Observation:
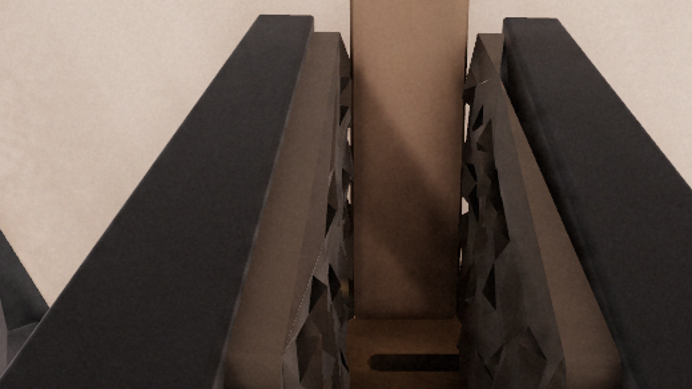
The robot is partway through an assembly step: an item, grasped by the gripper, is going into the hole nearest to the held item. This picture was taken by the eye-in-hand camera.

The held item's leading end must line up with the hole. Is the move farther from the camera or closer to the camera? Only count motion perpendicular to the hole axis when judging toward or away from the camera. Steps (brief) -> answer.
Leading end at (404, 318), hole at (426, 362)
Gap along the axis ≈ 2.8 mm
Pushed straight in, it lands at (403, 348)
Its miss has a component of 12.9 px farther from the camera
Scale that way ≈ 6.33 px/mm
Offset = 12.9 / 6.33 = 2.0 mm
Final answer: Closer
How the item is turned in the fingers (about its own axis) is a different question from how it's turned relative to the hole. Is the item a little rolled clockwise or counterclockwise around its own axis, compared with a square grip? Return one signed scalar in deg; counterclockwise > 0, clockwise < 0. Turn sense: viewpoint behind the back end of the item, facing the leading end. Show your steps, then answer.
Across its leading end, its midline runs from (350, 318) to (457, 317)
Square in the fingers, that would run from (350, 317) to (457, 318)
So it's rolled about 2° counterclockwise
Final answer: 2
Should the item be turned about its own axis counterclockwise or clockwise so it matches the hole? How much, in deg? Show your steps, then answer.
Across its leading end, its midline runs from (350, 318) to (457, 317)
Matched to the hole, that would run from (350, 318) to (457, 318)
So it's rolled about 1° counterclockwise
Final answer: 1° clockwise
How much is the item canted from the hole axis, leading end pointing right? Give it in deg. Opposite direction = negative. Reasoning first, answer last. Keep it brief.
Leading end at (404, 318)
20 mm back along its center line: (408, 70)
If it were straight, that would be at (409, 71)
The difference has a component of 0.8 px left
At about 13.8 px/mm, that's 0.8 / 13.8 = 0.1 mm
Its back end leans asin(0.1 / 20) = 0° that way
Final answer: 0
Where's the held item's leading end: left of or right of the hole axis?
Left
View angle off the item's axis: 63°
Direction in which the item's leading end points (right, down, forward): [-0.02, 0.94, 0.35]
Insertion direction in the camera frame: [-0.02, 0.93, 0.37]
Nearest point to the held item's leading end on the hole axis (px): (426, 331)
